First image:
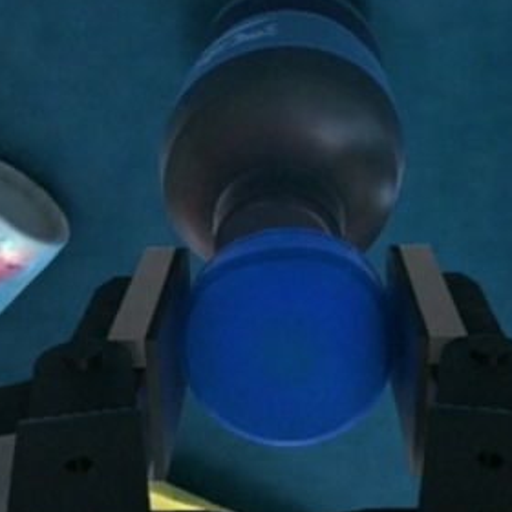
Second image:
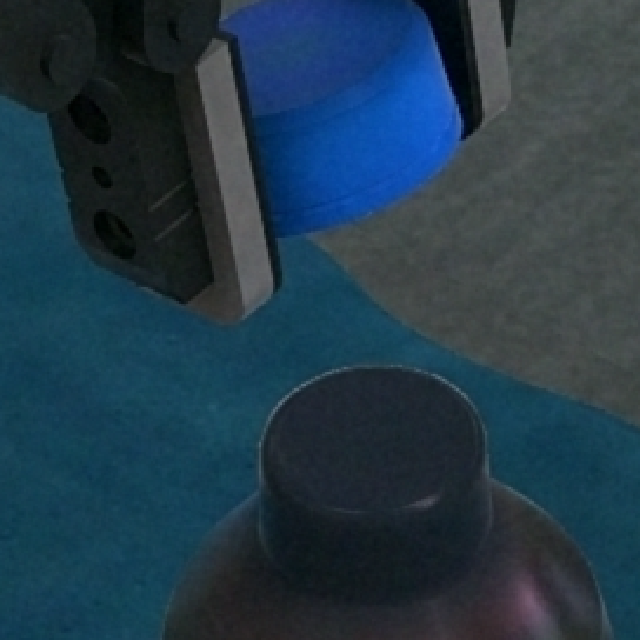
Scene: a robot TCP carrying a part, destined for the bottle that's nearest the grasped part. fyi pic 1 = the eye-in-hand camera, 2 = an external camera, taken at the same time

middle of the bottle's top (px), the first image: [279, 254]
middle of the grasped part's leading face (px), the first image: [287, 321]
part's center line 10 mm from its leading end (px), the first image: [288, 338]
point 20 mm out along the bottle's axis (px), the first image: [278, 305]
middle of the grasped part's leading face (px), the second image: [317, 160]
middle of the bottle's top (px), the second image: [372, 435]
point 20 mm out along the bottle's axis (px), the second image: [366, 312]
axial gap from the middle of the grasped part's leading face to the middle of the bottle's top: 38.1 mm
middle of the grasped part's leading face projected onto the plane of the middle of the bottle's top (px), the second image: [332, 399]
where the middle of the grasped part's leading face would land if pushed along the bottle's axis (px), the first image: [287, 220]
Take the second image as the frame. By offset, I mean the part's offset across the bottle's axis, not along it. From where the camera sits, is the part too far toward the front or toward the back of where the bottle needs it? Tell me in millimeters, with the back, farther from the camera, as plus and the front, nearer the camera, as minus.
+6.7 mm
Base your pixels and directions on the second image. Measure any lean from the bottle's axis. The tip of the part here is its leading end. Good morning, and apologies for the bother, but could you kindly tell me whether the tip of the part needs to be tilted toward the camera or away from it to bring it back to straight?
Away
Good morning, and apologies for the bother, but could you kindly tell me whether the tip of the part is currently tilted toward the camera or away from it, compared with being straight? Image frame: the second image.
Toward
